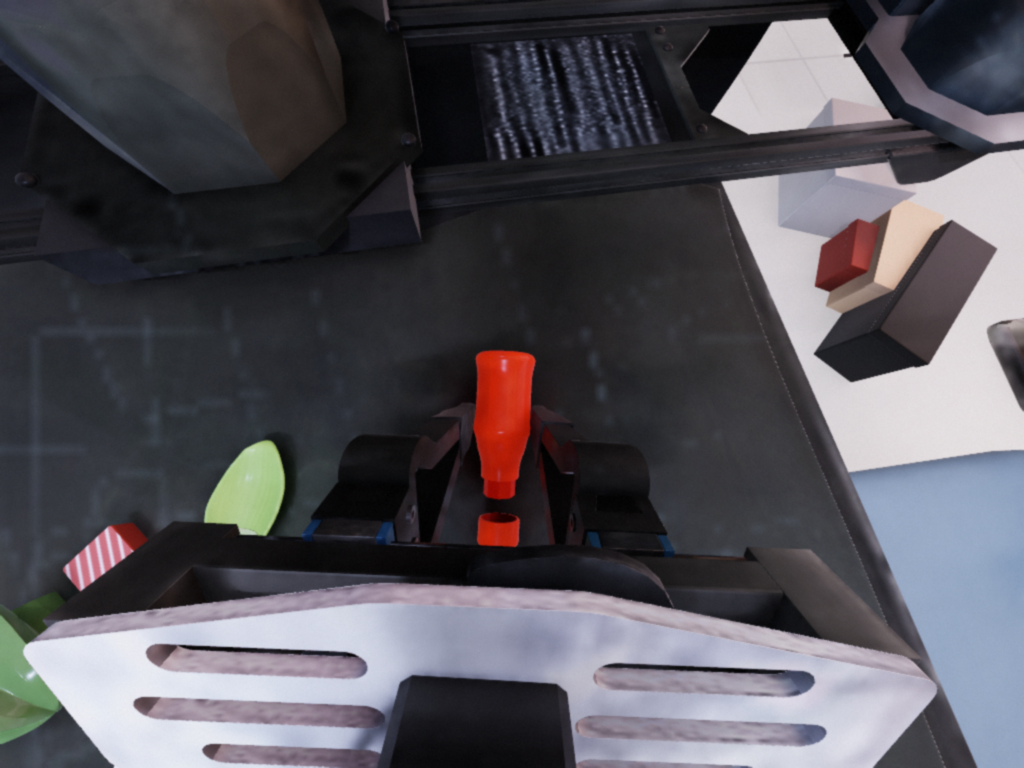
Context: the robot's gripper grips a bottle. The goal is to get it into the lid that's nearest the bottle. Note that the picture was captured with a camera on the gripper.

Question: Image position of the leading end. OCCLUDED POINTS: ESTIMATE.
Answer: (499, 494)

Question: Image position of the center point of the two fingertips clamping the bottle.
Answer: (502, 415)

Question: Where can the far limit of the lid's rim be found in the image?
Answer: (499, 513)

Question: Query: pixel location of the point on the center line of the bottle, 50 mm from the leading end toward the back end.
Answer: (503, 395)

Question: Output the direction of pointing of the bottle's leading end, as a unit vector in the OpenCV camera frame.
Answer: [-0.05, 1.00, -0.02]

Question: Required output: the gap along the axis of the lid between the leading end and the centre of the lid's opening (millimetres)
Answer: 10.9 mm

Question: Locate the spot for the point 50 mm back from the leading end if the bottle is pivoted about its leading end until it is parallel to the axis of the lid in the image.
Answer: (504, 396)

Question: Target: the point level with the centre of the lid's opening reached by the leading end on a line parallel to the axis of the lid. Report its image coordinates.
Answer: (497, 516)

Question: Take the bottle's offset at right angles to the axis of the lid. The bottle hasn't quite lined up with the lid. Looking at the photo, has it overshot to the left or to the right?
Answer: It has overshot to the left.

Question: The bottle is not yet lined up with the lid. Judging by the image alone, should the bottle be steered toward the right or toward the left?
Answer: Toward the right

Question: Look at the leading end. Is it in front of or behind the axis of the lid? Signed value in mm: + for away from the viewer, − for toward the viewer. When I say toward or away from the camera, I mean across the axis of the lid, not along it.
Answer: 1.5

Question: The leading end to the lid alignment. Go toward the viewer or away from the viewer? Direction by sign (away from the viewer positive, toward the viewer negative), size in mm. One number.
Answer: -1.5

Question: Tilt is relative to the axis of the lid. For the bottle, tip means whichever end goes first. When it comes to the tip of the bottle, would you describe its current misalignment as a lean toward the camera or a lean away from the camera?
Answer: Away

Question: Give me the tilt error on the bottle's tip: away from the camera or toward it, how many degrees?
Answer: Away from the camera, 7°

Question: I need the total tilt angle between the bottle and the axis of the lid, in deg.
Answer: 7 deg
